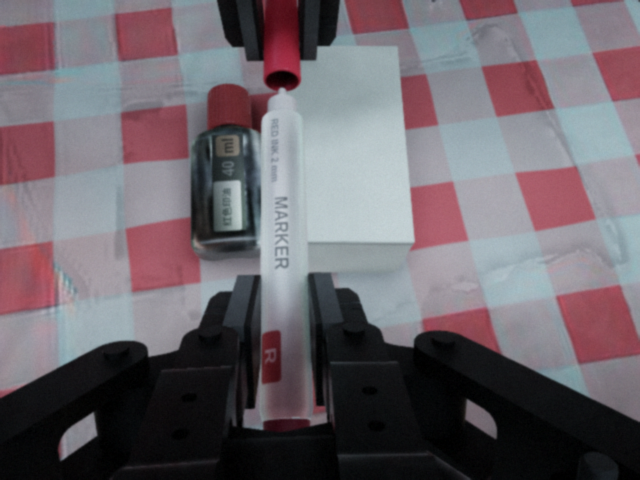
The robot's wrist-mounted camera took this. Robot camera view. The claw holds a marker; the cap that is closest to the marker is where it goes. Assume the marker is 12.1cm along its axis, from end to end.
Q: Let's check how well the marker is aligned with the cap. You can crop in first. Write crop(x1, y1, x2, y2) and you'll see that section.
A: crop(210, 50, 360, 200)
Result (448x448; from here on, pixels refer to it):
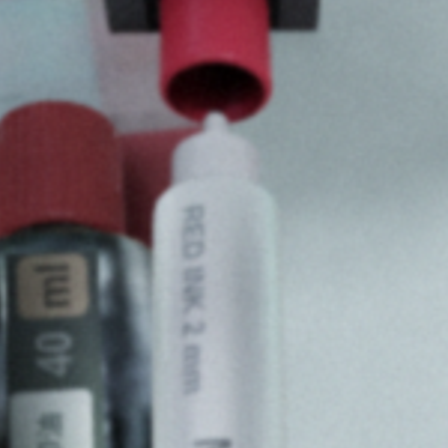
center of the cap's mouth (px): [216, 93]
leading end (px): [215, 115]
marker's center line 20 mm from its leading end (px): [217, 251]
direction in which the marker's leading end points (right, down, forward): [-0.04, -0.91, 0.41]
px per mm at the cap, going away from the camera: 5.0
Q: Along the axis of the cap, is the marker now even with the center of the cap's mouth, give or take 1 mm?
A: no
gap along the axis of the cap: 4.6 mm
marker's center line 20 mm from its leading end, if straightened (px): [217, 259]
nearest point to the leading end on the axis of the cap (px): [216, 125]
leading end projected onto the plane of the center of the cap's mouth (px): [215, 82]
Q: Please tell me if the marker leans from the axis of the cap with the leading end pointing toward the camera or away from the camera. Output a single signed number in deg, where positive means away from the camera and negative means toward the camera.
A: +4.8
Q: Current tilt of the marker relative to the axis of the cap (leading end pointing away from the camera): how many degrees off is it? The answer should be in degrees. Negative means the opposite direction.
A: +4.8
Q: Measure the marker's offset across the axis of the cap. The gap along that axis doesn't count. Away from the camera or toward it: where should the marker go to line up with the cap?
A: Away from it
